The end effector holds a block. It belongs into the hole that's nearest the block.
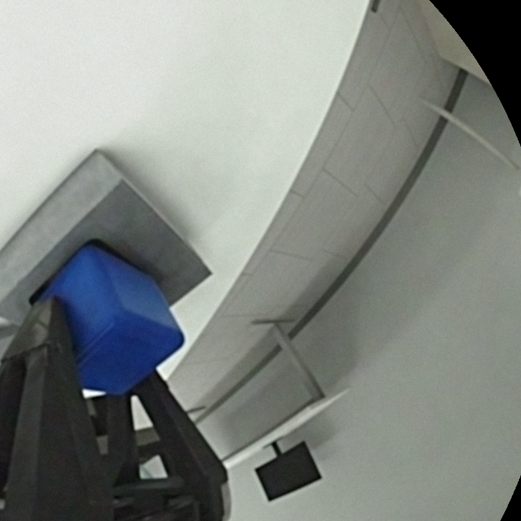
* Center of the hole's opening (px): (91, 289)
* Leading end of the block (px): (91, 290)
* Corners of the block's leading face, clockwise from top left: (85, 240), (150, 275), (96, 328), (30, 307)

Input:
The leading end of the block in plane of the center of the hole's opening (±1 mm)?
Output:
Yes
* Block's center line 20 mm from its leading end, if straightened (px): (105, 326)
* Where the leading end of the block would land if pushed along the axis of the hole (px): (91, 289)

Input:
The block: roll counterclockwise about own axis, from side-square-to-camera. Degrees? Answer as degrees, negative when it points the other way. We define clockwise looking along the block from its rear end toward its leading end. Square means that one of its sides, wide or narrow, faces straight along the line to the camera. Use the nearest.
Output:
35.2

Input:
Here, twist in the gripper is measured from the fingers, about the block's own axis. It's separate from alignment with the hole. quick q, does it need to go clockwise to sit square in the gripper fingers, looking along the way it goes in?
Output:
yes

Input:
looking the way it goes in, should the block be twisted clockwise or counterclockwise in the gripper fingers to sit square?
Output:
clockwise

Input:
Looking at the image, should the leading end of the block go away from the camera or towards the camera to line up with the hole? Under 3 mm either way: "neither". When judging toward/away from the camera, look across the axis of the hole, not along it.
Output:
neither

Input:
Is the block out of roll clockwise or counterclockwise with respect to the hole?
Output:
Counterclockwise

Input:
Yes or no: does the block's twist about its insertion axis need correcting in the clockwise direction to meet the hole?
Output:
Yes

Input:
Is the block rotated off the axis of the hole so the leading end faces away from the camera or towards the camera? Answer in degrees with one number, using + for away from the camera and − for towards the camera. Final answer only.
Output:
1.2

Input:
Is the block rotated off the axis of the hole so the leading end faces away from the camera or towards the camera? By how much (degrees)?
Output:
1.2° away
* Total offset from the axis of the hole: 0.3 mm
